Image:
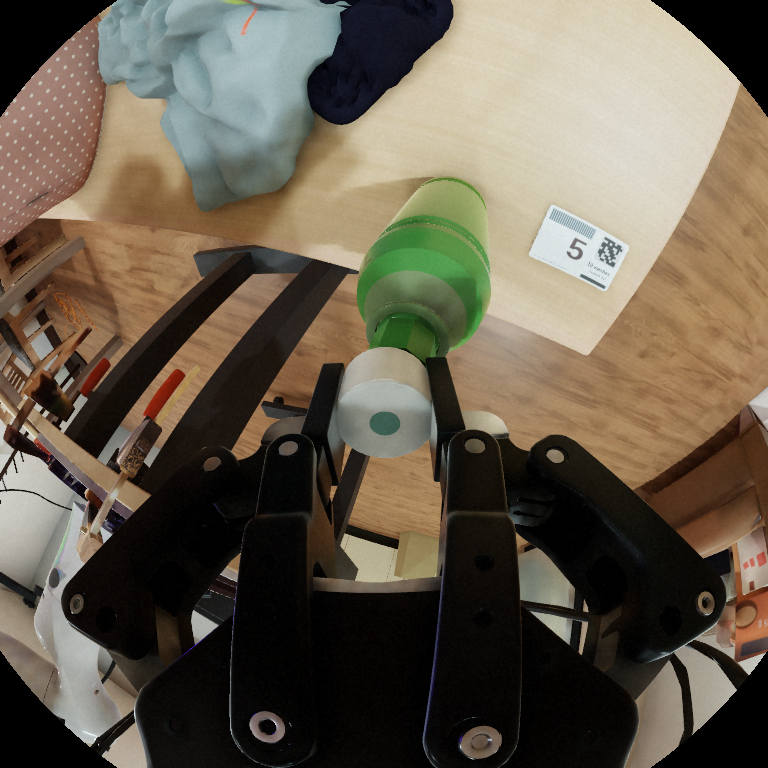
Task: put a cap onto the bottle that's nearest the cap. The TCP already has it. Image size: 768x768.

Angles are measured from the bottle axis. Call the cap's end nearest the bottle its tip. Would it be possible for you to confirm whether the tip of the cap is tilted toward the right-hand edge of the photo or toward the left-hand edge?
It is tilted toward the left-hand edge.
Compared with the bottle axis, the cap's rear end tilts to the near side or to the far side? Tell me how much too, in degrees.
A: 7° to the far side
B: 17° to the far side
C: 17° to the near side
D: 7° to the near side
C
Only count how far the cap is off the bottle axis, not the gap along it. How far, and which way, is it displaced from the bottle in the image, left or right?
1.9 mm left
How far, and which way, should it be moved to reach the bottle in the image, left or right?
1.9 mm right
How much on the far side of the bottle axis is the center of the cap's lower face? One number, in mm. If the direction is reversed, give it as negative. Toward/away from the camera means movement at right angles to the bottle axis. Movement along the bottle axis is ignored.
2.1
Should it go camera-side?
Yes.
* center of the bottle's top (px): (396, 372)
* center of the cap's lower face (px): (386, 385)
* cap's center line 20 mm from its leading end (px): (384, 422)
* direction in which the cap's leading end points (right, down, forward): [0.02, -0.54, 0.84]
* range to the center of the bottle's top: 11.2 cm
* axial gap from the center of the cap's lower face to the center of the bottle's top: 5.0 mm
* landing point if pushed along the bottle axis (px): (389, 375)
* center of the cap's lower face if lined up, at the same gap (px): (392, 383)
